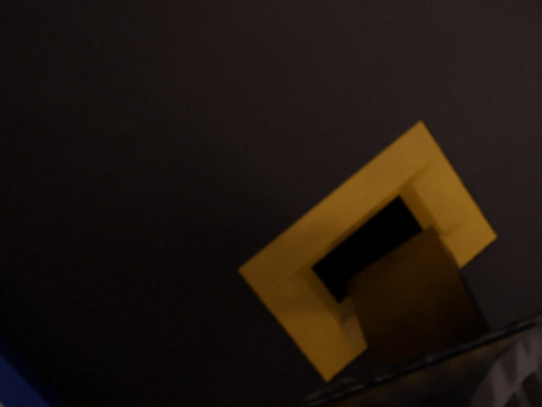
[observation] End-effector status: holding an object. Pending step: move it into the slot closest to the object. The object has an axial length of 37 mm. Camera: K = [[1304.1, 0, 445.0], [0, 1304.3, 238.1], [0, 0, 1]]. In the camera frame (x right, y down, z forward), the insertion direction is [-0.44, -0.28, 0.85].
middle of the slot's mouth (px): (374, 253)
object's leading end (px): (399, 267)
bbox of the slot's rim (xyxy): [304, 186, 440, 319]
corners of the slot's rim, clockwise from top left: (304, 270), (406, 186), (440, 236), (341, 319)
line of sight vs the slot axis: 29°
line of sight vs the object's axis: 28°
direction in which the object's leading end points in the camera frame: [-0.21, -0.42, 0.88]
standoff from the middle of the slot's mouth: 3.4 mm
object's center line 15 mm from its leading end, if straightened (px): (461, 312)
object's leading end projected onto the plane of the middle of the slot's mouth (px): (386, 258)
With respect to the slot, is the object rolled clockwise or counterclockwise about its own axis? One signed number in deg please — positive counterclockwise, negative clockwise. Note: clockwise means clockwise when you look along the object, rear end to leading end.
1
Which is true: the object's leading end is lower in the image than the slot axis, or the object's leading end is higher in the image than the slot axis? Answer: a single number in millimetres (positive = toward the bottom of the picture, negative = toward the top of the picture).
0.8
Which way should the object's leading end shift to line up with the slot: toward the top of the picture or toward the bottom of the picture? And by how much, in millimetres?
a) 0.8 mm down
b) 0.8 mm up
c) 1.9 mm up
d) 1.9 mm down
b
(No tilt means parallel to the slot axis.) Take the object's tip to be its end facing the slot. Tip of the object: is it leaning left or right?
Right.
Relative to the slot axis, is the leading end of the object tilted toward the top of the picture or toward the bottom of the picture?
up
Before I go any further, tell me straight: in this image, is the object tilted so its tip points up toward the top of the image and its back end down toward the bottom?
Yes
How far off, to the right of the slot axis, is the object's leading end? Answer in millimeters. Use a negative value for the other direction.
1.5
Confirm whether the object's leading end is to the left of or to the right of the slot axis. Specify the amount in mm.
right, 1.5 mm
